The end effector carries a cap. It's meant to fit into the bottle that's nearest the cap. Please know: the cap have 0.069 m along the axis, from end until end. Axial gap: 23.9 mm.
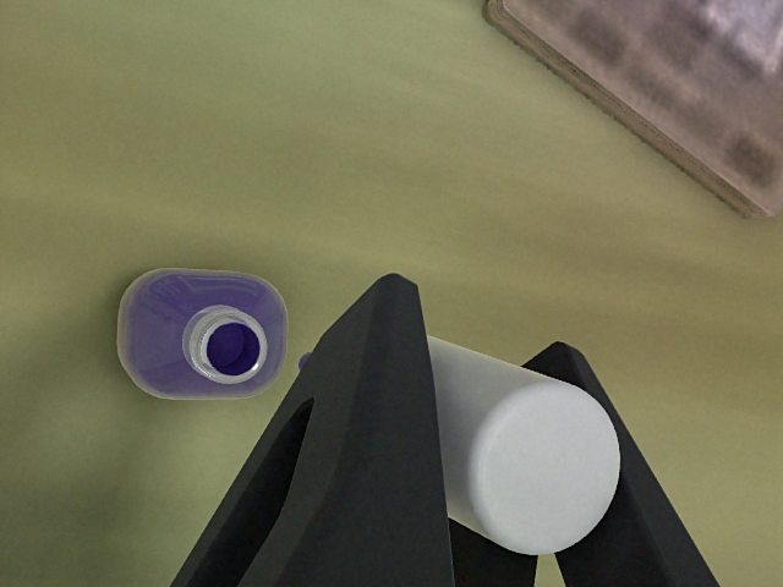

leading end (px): (308, 363)
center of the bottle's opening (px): (233, 349)
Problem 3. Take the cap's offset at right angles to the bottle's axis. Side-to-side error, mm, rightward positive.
6.4 mm
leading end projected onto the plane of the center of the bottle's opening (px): (270, 346)
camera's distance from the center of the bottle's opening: 15.8 cm
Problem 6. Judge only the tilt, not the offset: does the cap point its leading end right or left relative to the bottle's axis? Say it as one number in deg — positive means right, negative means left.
0
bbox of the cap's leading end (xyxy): [295, 350, 321, 376]
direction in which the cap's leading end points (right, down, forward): [-0.36, -0.05, 0.93]
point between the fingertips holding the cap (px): (452, 339)
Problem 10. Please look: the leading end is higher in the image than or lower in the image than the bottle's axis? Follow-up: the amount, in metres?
0.0001 m higher
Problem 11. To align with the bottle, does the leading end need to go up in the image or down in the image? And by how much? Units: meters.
0.0001 m down
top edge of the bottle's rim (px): (233, 322)
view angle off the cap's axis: 18°
